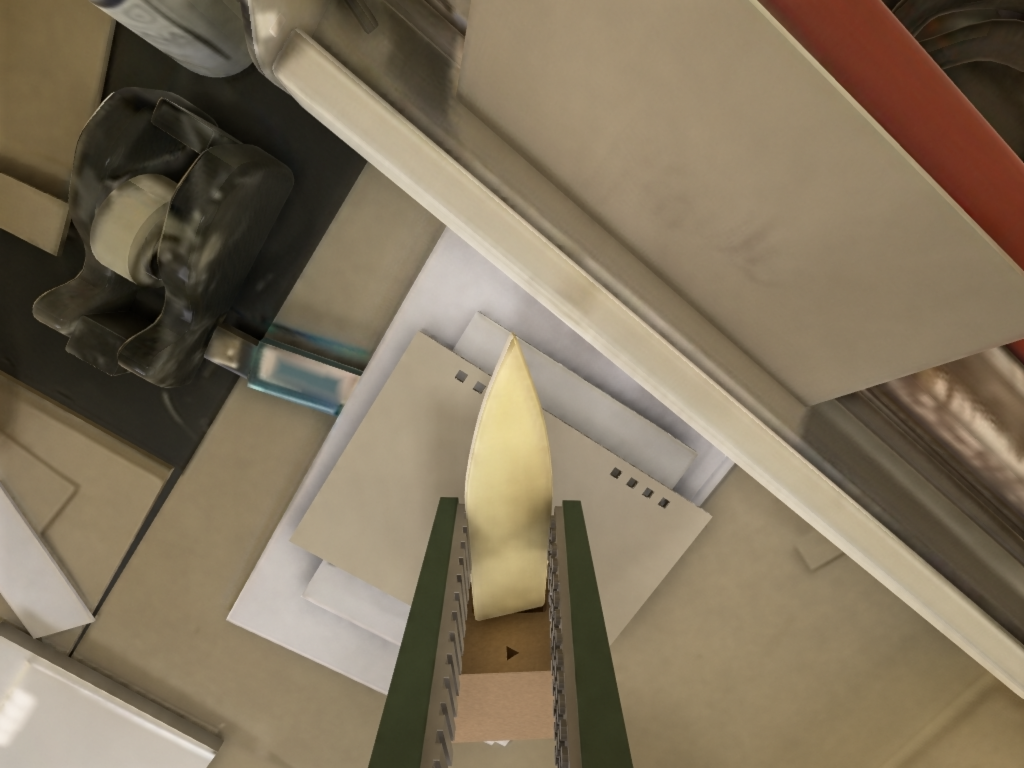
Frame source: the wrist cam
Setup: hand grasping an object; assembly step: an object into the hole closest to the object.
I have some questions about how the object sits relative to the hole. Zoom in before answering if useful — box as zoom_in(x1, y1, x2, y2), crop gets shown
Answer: zoom_in(350, 350, 630, 630)
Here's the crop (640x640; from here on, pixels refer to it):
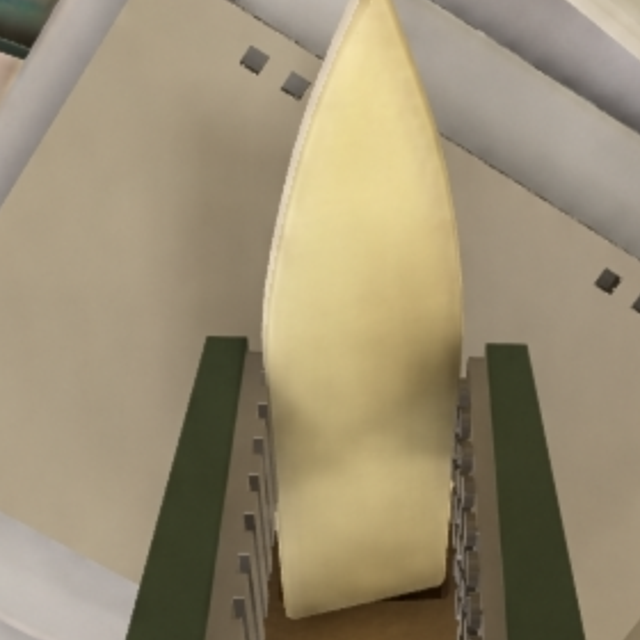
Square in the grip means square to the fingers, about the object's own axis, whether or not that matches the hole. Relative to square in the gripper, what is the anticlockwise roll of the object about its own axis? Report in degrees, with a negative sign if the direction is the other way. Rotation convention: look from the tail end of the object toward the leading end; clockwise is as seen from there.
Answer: 15
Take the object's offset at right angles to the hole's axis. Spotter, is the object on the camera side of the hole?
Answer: Yes
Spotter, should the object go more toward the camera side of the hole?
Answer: No
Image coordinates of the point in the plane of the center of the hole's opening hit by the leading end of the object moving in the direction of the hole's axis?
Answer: (364, 596)
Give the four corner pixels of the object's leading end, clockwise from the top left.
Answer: (283, 600), (438, 563), (445, 587), (287, 624)
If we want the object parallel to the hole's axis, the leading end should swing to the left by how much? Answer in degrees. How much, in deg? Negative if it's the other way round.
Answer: -1
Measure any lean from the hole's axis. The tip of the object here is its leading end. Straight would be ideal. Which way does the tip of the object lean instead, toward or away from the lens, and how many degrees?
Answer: Away from the lens, 4°
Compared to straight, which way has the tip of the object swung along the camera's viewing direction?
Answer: Away from the camera
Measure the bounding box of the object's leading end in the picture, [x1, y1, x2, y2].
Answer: [283, 563, 445, 624]
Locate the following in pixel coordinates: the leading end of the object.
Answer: (364, 593)
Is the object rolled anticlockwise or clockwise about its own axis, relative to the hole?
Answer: Anticlockwise
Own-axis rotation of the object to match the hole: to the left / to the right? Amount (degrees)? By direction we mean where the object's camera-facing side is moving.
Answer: Left, 12°
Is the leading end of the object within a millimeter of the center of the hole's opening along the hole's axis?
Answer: Yes
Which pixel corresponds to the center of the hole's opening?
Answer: (364, 585)
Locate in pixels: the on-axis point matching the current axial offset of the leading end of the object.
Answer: (364, 583)
